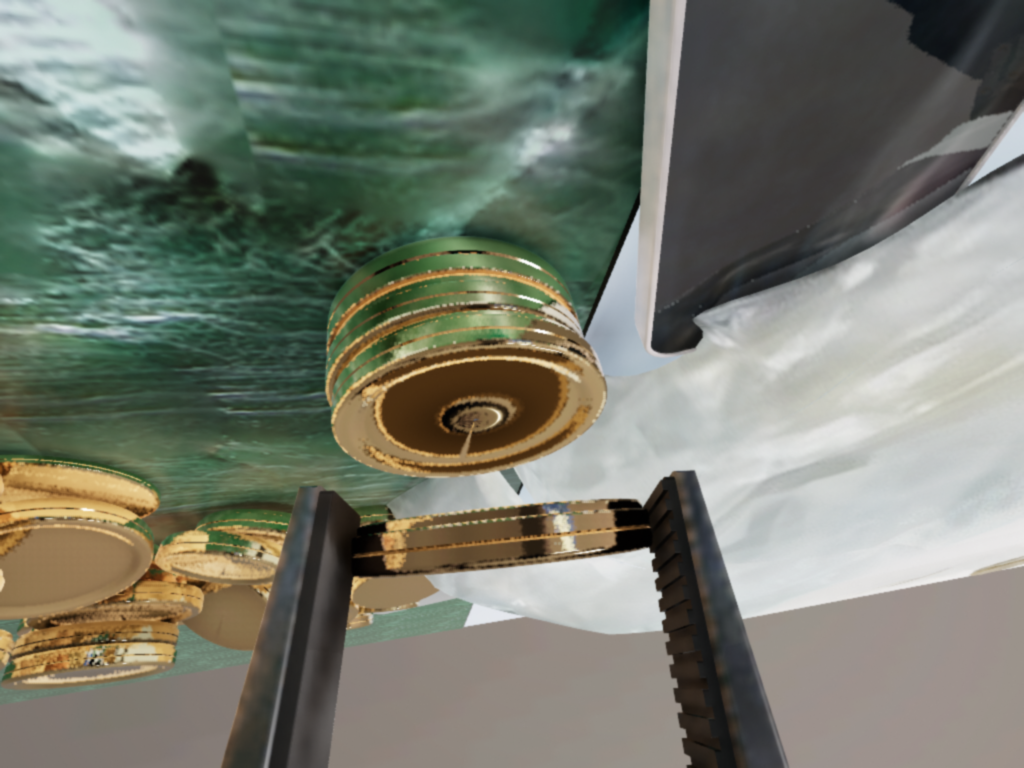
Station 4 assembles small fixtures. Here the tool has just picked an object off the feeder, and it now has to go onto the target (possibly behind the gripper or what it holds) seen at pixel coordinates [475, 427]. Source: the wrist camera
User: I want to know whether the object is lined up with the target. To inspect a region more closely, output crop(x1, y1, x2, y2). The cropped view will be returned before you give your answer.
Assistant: crop(180, 150, 680, 650)
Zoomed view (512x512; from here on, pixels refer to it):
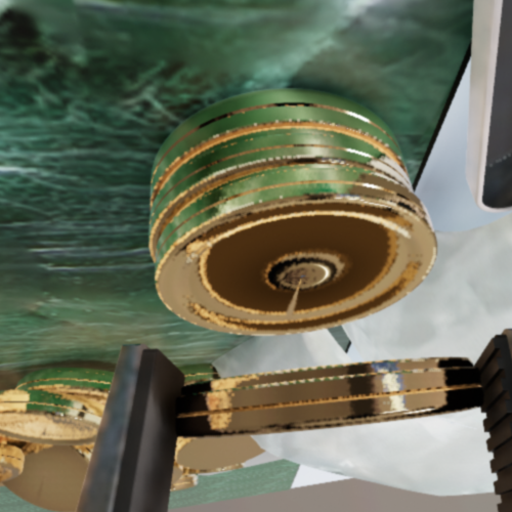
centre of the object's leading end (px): [328, 374]
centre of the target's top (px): [302, 283]
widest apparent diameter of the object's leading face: 292 px
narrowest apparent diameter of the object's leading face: 16 px
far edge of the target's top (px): [311, 333]
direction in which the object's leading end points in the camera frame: [-0.10, -0.95, 0.31]
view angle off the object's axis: 87.1°
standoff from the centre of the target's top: 23.3 mm
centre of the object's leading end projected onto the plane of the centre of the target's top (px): [315, 292]

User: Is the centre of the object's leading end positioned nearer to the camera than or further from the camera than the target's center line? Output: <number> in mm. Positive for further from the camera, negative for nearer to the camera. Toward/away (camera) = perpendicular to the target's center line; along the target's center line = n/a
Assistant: 6.7

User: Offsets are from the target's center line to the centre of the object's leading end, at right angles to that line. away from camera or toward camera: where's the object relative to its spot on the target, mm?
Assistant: away from camera, 6.7 mm

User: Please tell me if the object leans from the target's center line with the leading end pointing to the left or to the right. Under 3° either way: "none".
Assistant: right

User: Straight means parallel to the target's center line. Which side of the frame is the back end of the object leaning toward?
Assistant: Left

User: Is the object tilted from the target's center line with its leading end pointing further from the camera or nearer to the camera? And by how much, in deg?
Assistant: nearer, 13.3°
